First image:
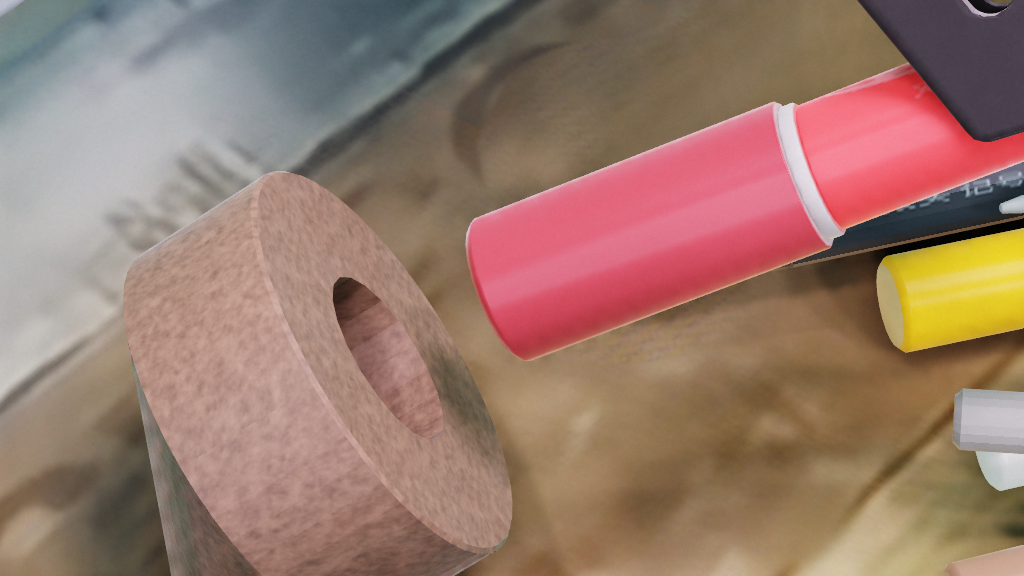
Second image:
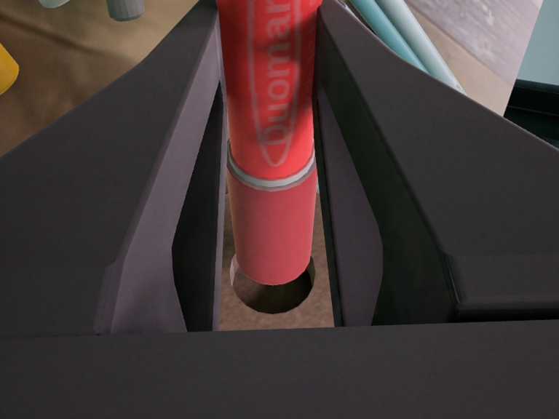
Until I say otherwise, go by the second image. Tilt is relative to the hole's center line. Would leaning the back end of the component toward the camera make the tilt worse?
No
